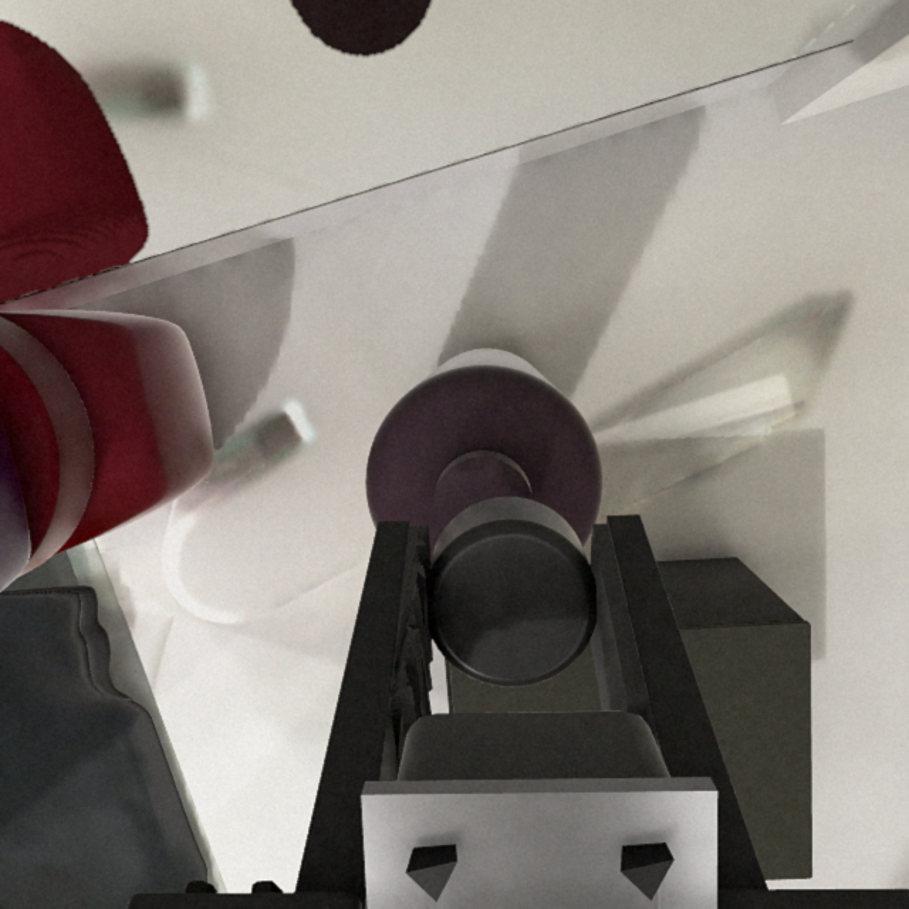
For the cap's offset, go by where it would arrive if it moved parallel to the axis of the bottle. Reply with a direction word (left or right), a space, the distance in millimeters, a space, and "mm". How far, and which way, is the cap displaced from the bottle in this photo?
right 5.9 mm
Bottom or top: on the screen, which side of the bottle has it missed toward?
bottom
